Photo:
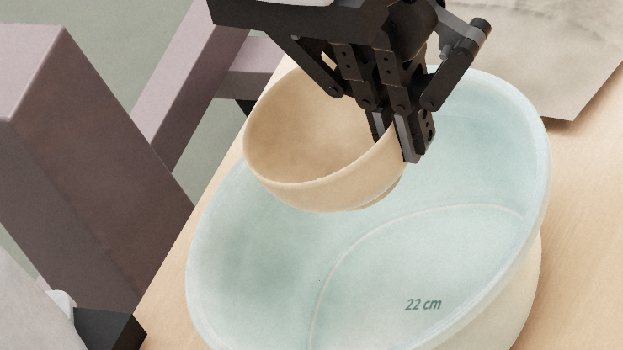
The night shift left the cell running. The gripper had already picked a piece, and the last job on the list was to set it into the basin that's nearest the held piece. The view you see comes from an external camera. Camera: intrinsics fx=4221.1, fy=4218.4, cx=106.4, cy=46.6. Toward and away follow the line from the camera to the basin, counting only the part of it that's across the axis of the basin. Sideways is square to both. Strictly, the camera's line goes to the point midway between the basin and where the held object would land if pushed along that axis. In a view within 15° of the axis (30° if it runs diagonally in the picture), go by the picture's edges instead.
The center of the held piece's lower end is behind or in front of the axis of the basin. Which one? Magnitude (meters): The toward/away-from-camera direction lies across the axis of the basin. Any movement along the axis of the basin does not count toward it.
0.0041 m behind
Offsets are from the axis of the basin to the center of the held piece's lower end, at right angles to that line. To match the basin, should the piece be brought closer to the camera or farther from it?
Closer
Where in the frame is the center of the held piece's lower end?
[365, 177]
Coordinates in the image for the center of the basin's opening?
[362, 215]
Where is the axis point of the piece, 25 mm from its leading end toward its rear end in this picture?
[345, 148]
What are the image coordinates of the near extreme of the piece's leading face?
[380, 200]
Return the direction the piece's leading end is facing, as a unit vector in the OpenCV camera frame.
[0.47, 0.66, 0.59]
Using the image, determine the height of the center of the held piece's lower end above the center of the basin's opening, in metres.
0.0187
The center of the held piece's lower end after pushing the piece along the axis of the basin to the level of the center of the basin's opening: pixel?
[379, 198]
